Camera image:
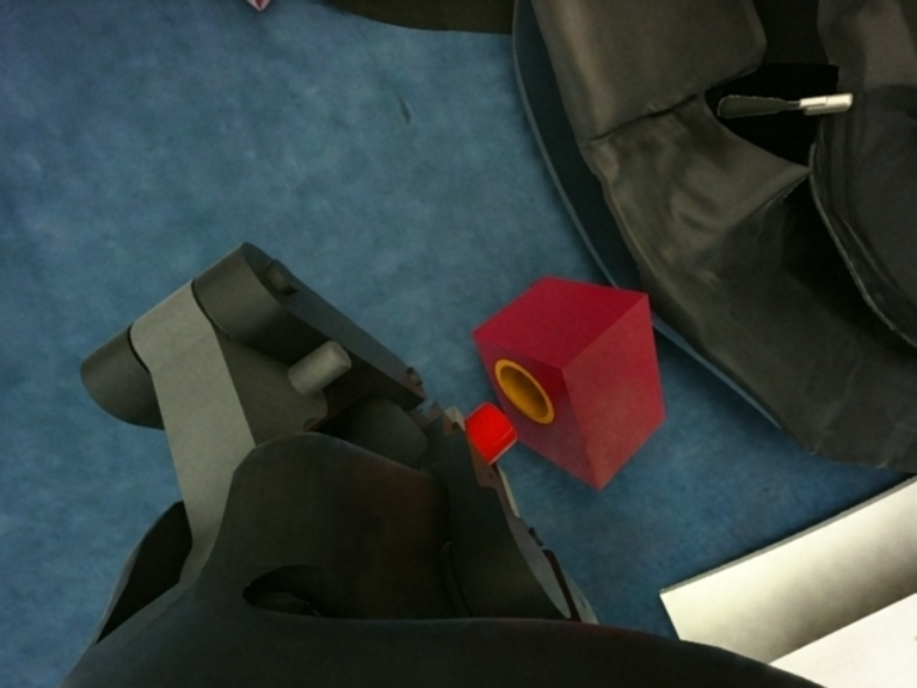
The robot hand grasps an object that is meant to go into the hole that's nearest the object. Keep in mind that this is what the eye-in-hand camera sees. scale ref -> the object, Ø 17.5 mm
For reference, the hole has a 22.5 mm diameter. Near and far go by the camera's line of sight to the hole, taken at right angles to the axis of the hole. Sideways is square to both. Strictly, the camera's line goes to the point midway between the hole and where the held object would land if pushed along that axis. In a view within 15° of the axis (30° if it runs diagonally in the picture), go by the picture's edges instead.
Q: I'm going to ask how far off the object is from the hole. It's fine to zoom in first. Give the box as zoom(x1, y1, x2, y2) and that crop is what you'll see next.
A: zoom(460, 330, 590, 460)
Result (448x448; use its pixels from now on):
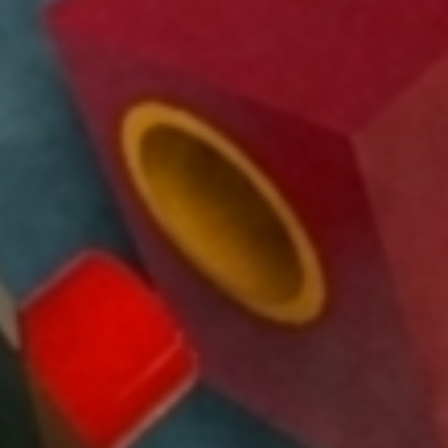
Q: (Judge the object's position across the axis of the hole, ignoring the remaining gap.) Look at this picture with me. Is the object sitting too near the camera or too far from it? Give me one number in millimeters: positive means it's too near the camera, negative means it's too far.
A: -10.5 mm
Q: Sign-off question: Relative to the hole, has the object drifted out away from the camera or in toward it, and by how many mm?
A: Out away from the camera, 10.5 mm
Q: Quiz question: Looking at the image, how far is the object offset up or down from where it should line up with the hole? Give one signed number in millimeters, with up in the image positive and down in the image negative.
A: -2.4 mm
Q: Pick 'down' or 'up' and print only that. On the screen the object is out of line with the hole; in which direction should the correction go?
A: up
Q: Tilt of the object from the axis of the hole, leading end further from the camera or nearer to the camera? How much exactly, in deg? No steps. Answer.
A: 1° nearer
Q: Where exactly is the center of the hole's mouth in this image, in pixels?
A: (217, 214)
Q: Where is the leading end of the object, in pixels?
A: (139, 315)
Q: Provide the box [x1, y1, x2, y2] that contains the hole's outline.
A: [138, 124, 304, 303]
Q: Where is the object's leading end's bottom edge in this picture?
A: (195, 380)
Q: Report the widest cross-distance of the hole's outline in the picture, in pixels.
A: 227
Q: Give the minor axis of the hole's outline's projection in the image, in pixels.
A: 90
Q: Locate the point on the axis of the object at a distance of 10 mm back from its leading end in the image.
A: (70, 376)
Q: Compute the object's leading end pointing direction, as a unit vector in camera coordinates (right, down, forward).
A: [0.75, -0.57, 0.34]
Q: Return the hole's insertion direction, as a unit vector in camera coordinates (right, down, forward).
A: [0.75, -0.56, 0.36]
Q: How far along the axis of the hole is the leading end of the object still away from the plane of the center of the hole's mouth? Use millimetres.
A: 9.7 mm
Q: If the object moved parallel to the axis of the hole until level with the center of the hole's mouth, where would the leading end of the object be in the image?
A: (204, 258)
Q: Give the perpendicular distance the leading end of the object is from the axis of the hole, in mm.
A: 10.7
